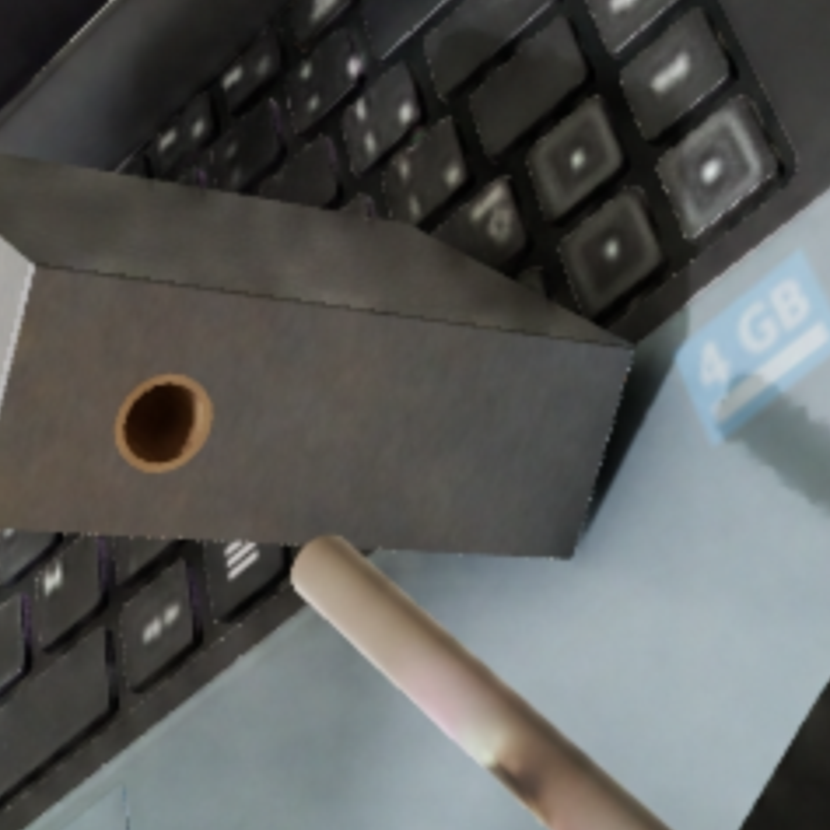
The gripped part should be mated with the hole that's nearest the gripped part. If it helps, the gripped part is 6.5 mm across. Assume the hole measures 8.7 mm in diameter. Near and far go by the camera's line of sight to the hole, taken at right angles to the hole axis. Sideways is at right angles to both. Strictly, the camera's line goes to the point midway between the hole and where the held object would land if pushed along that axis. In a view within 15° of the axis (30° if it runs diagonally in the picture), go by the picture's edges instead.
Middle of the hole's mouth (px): (164, 423)
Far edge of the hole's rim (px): (191, 447)
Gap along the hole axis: 22.8 mm
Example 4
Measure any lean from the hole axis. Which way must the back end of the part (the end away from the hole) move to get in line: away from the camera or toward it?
Toward it
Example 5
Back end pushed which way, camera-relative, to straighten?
Toward the camera.
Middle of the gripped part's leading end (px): (315, 560)
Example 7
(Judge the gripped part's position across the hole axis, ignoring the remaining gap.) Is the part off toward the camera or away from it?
away
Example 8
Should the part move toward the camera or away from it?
toward
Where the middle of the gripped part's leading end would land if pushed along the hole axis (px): (217, 471)
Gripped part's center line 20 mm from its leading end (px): (434, 669)
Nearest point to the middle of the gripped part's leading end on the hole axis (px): (259, 509)
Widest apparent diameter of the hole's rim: 87 px
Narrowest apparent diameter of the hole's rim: 72 px
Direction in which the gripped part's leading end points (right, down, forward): [-0.59, -0.35, 0.72]
